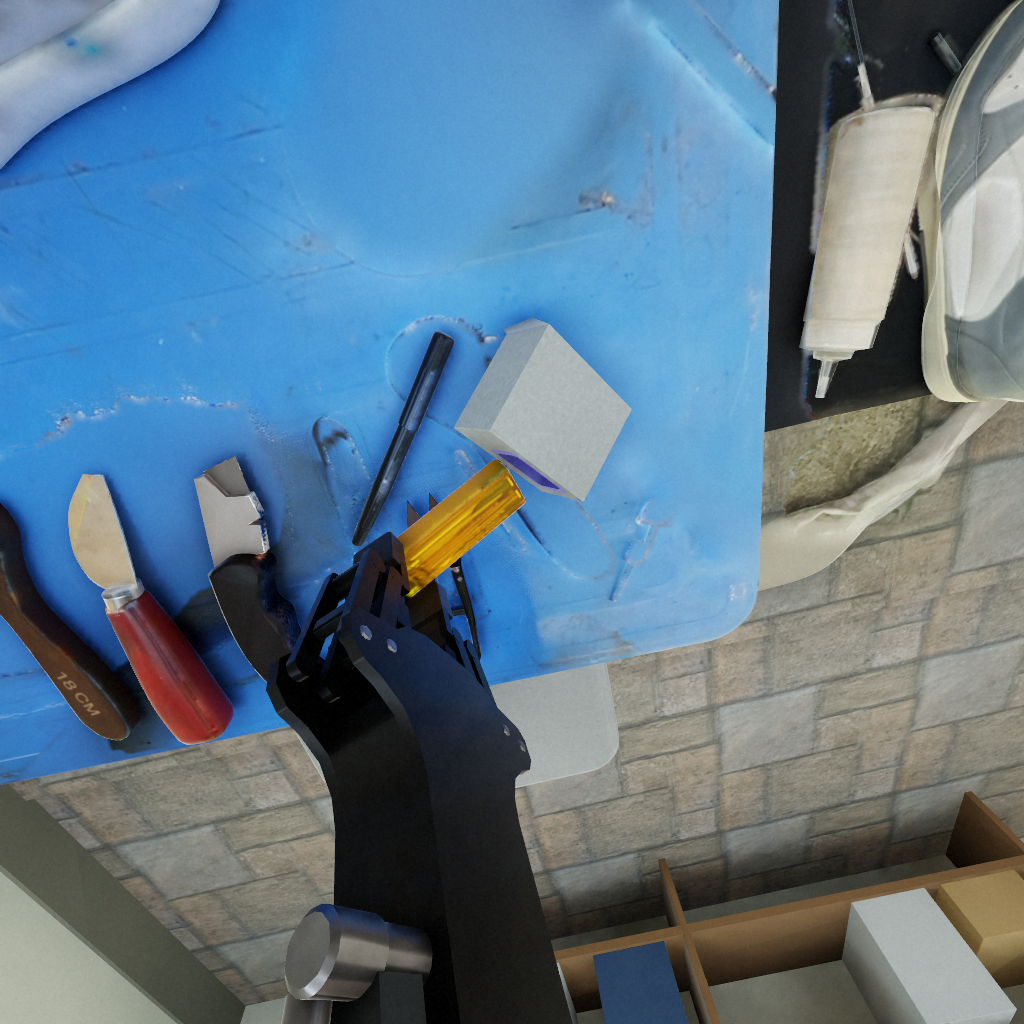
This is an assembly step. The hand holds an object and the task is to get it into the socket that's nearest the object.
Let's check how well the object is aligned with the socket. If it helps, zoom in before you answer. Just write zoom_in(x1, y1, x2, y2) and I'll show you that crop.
zoom_in(380, 370, 660, 650)
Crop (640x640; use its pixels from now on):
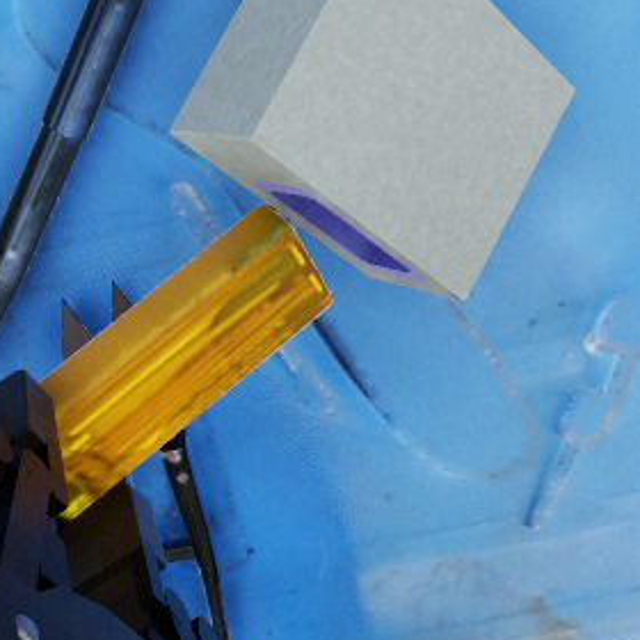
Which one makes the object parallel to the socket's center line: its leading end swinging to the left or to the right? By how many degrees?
Left, 22°
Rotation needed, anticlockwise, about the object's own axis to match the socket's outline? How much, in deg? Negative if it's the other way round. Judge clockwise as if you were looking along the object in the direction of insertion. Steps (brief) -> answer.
Across its leading end, its midline runs from (277, 209) to (324, 290)
Matched to the socket, that would run from (270, 204) to (330, 295)
So it's rolled about 13° clockwise
Answer: 13
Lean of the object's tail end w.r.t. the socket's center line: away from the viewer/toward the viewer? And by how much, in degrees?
Toward, 2°
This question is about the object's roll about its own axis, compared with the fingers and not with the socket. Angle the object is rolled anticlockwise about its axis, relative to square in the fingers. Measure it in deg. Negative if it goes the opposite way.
-8
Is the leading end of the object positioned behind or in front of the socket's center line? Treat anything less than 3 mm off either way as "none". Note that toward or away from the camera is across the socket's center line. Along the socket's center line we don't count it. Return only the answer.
none
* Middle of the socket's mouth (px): (341, 232)
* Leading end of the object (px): (301, 251)
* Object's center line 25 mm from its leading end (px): (198, 336)
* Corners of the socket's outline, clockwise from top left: (265, 190), (312, 197), (416, 274), (366, 263)
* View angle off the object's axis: 79°
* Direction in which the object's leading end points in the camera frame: [0.76, -0.63, 0.14]
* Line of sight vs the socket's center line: 78°
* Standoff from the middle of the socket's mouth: 7.0 mm
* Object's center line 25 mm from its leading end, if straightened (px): (238, 369)
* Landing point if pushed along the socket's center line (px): (319, 219)
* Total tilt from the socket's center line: 22°
